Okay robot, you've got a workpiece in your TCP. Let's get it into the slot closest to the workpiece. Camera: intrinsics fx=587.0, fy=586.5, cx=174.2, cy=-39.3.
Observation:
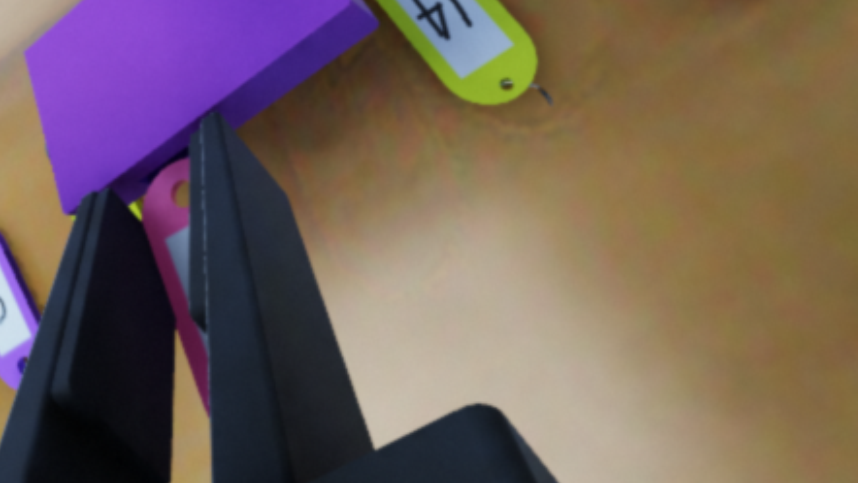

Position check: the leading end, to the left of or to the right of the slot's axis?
Left
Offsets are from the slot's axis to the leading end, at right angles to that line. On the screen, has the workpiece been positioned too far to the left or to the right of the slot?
It has been positioned too far to the left.
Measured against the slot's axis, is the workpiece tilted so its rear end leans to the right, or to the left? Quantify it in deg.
Right, 1 deg
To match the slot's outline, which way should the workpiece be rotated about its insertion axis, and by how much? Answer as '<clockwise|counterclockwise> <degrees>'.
counterclockwise 16
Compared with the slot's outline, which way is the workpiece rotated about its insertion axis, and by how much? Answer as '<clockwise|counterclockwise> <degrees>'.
clockwise 16
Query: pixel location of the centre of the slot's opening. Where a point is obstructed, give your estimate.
(181, 155)
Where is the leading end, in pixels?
(173, 165)
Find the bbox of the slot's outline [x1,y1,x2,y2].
[137, 125, 227, 183]
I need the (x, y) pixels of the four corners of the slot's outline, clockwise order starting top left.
(137, 182), (215, 125), (227, 128), (149, 183)
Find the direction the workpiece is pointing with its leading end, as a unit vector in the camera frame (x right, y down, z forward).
[-0.38, -0.71, 0.60]
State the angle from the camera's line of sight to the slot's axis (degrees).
68 deg
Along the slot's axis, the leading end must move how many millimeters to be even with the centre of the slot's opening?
1.6 mm
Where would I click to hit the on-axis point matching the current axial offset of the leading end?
(184, 162)
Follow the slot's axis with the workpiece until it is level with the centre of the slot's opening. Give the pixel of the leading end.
(170, 158)
